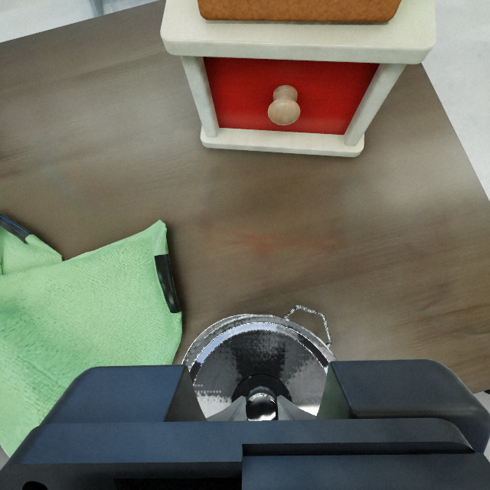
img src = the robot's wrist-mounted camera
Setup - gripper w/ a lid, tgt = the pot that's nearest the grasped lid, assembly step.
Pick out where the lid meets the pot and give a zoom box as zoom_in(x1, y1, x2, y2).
zoom_in(130, 210, 410, 490)
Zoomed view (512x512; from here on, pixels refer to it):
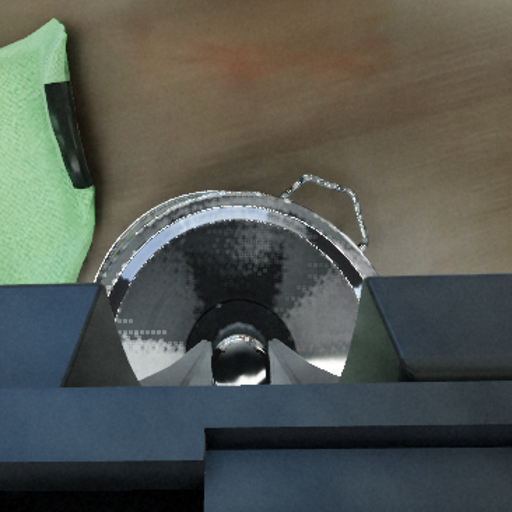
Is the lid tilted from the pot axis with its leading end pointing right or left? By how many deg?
0 deg
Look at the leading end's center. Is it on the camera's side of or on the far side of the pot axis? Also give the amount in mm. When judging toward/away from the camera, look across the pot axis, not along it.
Camera's side, 2.0 mm
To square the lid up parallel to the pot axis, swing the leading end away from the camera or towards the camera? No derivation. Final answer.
Towards
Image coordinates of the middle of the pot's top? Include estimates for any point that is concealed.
(216, 328)
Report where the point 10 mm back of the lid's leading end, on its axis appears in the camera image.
(240, 368)
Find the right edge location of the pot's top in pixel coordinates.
(353, 339)
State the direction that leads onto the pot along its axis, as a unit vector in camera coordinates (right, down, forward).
[0.05, 0.21, 0.98]
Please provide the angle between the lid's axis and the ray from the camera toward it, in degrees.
13 deg
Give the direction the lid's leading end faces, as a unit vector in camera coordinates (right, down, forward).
[0.05, 0.30, 0.95]
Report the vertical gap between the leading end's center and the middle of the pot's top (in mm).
34.4 mm
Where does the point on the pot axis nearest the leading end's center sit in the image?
(212, 364)
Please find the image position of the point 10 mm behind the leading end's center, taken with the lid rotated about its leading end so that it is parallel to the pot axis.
(240, 372)
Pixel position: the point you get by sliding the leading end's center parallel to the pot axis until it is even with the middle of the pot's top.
(239, 324)
